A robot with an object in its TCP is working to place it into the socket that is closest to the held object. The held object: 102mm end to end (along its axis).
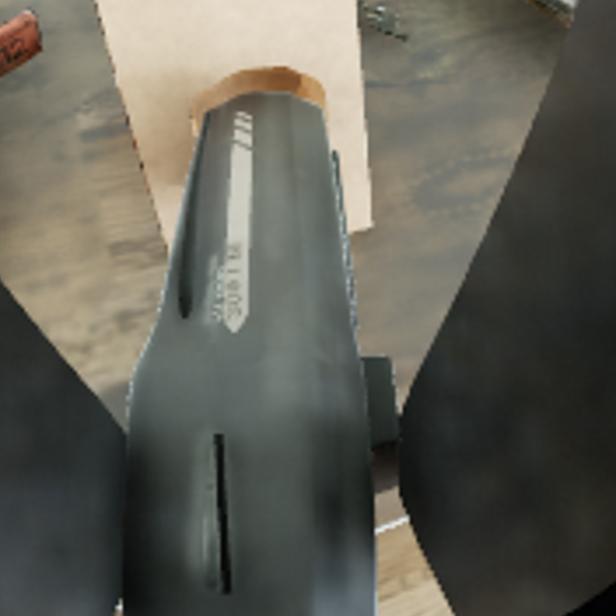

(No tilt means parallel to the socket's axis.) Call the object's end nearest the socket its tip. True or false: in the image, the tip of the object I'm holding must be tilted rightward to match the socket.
False
